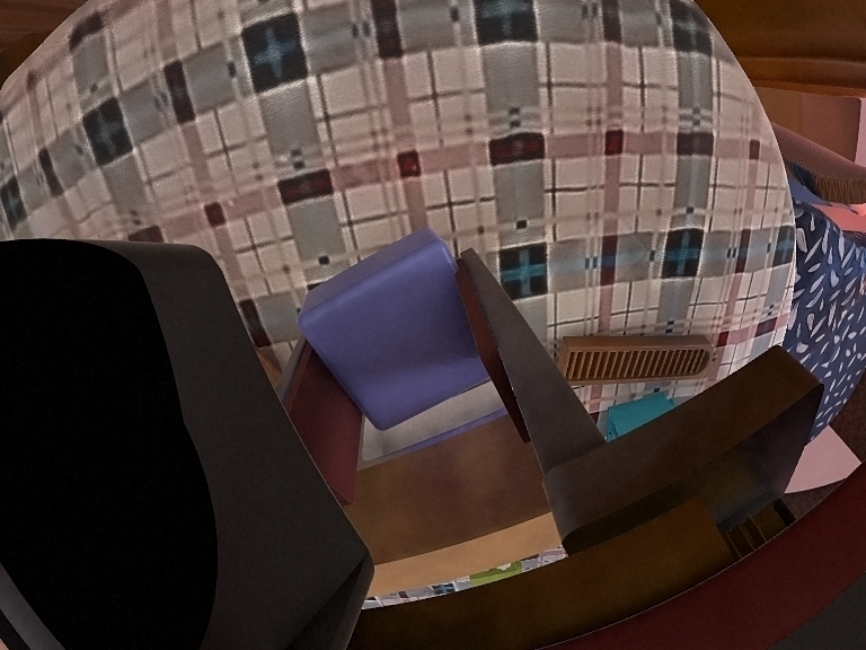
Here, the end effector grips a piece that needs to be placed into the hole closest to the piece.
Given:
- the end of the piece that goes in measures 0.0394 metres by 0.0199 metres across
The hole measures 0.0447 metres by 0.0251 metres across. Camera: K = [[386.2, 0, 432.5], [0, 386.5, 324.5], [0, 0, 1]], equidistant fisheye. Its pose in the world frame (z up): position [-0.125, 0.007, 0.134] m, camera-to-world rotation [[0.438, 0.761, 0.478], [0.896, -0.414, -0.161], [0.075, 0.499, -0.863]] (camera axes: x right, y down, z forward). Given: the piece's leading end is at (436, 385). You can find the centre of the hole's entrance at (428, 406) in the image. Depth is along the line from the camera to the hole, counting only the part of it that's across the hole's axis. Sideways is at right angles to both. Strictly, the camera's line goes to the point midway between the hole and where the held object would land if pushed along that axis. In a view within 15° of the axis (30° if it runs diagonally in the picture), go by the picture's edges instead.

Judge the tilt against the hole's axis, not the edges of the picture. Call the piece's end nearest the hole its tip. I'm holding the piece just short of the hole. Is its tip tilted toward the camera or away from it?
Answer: Toward the camera.
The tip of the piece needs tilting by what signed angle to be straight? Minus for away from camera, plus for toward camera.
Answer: -2°
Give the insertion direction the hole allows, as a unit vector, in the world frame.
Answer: [1.00, 0.00, 0.00]
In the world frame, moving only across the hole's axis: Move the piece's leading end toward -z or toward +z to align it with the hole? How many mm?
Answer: 1.9 mm +z
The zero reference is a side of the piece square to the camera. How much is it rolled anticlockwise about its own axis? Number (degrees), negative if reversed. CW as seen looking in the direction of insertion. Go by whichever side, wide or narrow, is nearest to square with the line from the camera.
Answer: -7
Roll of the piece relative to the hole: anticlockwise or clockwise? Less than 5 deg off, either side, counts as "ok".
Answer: anticlockwise
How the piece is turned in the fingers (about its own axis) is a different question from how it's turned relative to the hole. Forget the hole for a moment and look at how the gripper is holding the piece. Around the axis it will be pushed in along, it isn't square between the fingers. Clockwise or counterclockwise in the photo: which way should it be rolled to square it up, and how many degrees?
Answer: clockwise, 8 degrees
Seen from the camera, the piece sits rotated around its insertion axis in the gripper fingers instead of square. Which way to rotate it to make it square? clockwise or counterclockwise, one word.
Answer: clockwise
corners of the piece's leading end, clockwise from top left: (376, 396), (486, 338), (508, 371), (380, 436)
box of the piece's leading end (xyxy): [376, 338, 508, 436]
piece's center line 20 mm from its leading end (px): (403, 331)
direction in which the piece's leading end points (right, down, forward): [0.44, 0.78, 0.45]
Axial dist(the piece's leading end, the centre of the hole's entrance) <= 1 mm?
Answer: no
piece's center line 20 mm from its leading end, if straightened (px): (403, 332)
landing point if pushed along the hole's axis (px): (443, 395)
